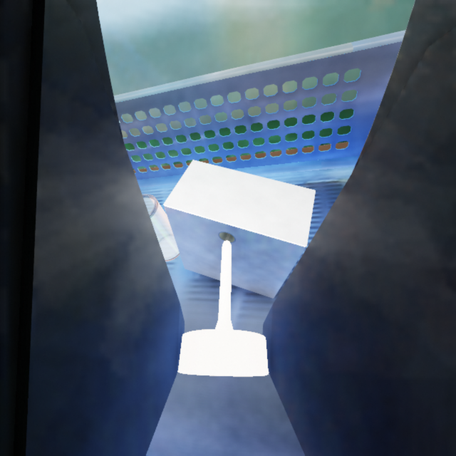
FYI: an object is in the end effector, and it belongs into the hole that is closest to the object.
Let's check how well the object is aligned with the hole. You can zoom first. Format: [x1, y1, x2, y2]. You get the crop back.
[160, 210, 260, 310]
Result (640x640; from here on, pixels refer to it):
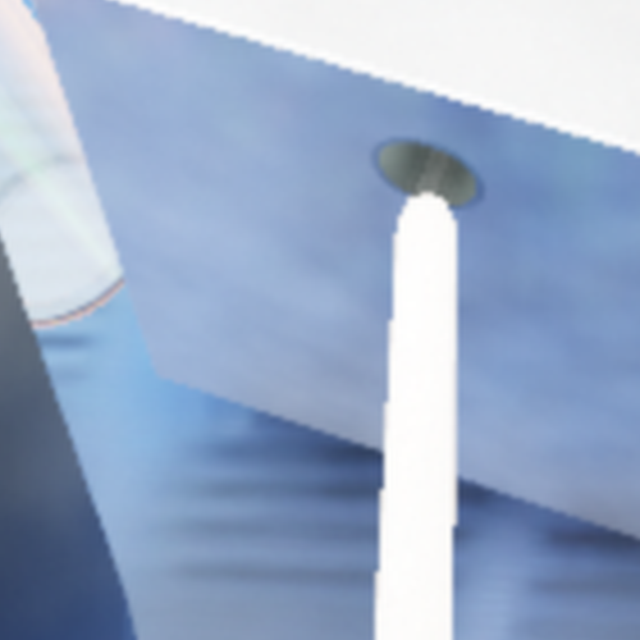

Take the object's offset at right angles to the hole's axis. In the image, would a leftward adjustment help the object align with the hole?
Yes

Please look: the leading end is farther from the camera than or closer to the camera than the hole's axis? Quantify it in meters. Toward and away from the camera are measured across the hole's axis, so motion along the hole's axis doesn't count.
farther, 0.0035 m

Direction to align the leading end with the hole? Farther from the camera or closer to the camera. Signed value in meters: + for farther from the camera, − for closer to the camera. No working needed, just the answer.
-0.0035

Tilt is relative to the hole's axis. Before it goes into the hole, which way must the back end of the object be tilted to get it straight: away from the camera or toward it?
The back end must be tilted 4.5° away from the camera.

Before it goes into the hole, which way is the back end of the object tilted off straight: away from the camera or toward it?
The back end is tilted 4.5° toward the camera.

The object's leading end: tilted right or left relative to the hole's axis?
left

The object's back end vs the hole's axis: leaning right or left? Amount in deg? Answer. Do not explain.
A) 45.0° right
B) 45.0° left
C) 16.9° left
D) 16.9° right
D

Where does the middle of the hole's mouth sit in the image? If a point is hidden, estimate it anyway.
(427, 174)

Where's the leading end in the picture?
(427, 205)

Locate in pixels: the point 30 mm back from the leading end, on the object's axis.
(415, 579)

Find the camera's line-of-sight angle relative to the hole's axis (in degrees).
59.5°

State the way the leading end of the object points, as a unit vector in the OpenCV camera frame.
[0.02, -0.81, 0.58]

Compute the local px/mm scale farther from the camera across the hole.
6.4

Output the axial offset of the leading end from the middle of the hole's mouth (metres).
0.0007 m

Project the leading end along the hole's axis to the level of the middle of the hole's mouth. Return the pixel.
(429, 198)

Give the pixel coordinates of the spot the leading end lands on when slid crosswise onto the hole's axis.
(424, 181)
